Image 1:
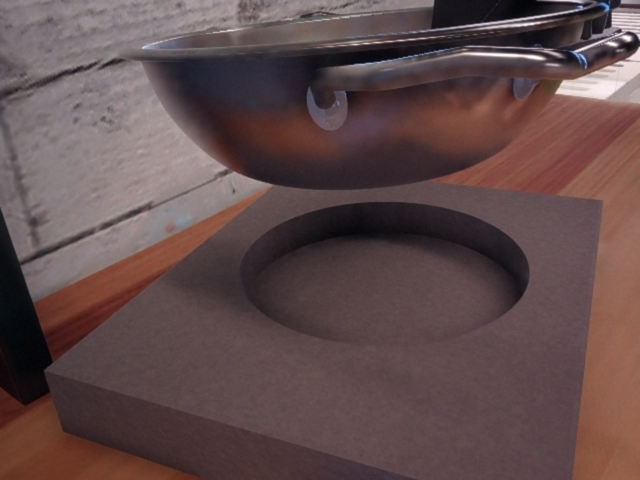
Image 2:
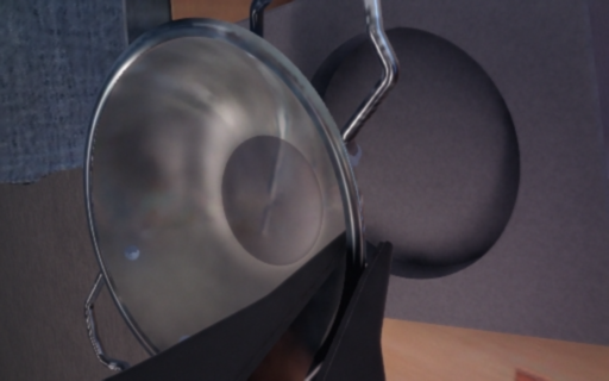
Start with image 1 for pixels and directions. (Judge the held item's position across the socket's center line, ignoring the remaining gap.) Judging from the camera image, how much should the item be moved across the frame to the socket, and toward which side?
3.9 mm toward the right
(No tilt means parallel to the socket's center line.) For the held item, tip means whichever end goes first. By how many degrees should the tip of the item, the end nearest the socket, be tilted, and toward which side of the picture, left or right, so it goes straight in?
2° to the left
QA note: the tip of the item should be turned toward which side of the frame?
Left
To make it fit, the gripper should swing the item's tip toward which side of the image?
Left
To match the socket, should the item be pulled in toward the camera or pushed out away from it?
Pushed out
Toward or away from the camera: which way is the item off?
Toward the camera
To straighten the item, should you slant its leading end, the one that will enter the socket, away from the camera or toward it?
away
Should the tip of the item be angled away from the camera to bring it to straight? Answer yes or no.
yes
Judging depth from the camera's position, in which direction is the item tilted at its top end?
Away from the camera's position
